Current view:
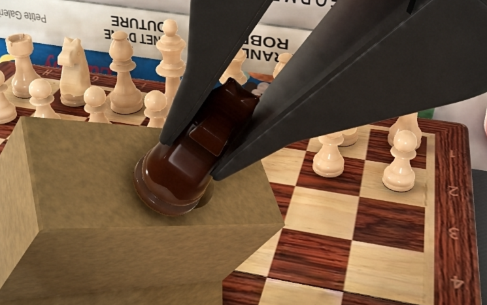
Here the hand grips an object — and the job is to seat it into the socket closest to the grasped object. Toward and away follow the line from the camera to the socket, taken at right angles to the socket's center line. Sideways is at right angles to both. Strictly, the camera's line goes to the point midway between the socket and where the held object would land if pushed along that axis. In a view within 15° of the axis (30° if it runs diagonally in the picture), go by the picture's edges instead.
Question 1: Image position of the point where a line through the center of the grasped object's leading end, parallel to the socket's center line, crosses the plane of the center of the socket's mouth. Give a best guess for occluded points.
(161, 190)

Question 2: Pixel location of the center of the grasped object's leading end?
(165, 185)

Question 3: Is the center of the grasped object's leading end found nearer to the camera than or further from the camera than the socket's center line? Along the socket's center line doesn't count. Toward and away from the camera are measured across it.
Nearer

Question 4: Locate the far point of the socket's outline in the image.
(198, 157)

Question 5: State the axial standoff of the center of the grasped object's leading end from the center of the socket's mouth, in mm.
2.5

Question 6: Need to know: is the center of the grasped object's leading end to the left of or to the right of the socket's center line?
Left

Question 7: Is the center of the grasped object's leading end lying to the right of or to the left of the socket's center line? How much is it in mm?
1.8 mm left

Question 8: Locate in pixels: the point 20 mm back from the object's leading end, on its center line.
(203, 141)

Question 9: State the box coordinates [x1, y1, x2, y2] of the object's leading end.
[132, 155, 197, 216]

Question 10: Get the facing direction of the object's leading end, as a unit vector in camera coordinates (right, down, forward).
[-0.55, 0.58, 0.60]

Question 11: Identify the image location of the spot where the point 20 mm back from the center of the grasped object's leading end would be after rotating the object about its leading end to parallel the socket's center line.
(203, 140)

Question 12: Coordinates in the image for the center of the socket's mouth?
(181, 176)

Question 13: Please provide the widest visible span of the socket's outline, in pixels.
73

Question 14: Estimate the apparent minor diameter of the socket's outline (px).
52
